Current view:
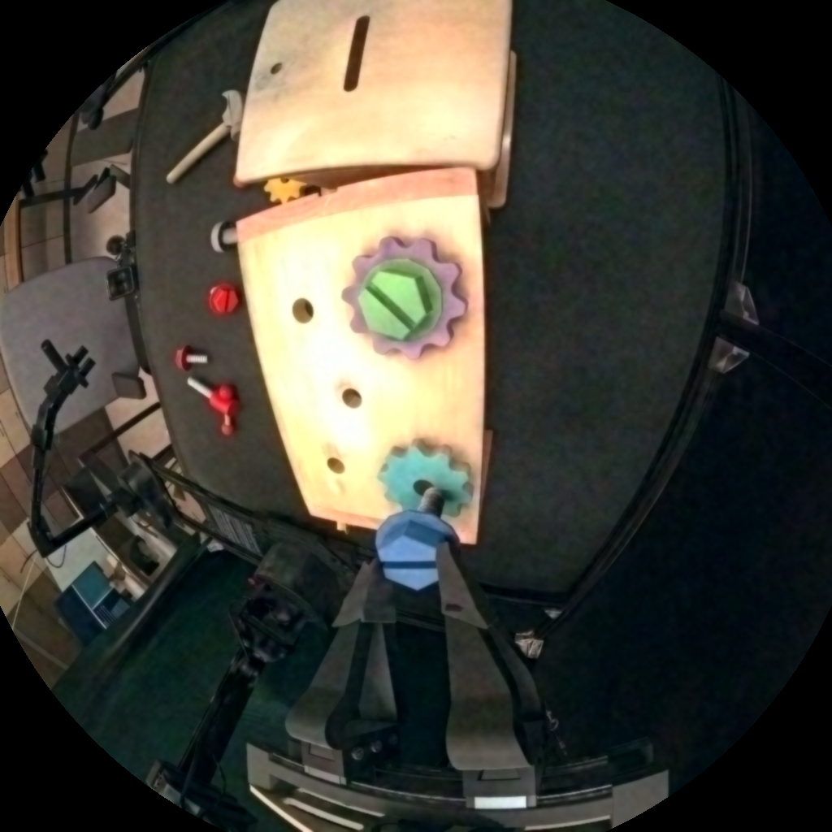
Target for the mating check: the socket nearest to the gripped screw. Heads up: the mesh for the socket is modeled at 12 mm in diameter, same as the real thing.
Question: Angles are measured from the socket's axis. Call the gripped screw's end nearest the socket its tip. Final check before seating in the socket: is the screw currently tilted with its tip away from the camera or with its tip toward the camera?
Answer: It is tilted with its tip 17° away from the camera.
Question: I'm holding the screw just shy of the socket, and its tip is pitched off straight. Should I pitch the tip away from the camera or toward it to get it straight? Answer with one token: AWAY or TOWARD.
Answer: TOWARD
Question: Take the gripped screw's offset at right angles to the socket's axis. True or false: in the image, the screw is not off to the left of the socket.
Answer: True
